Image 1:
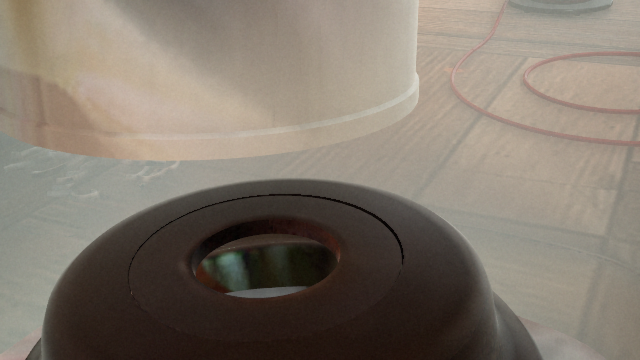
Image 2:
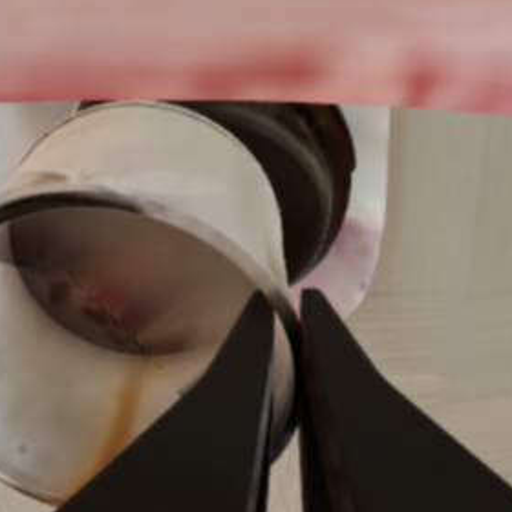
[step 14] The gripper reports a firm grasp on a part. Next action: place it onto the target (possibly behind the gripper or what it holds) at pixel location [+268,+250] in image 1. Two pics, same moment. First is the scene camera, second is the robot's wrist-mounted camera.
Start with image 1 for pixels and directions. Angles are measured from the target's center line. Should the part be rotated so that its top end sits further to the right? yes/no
no

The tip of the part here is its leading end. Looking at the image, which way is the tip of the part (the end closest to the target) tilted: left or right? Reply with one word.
left

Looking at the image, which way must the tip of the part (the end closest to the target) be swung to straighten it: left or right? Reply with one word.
right

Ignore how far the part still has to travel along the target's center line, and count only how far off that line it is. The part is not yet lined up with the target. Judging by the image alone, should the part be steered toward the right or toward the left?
Toward the right

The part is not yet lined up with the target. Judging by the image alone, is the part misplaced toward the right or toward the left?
Toward the left

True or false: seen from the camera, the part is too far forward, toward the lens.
False

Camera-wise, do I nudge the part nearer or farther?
nearer

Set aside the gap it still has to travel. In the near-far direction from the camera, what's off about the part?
It's too far from the camera.

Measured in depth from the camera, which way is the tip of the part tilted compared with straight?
Toward the camera

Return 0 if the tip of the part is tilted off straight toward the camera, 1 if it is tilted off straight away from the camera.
0
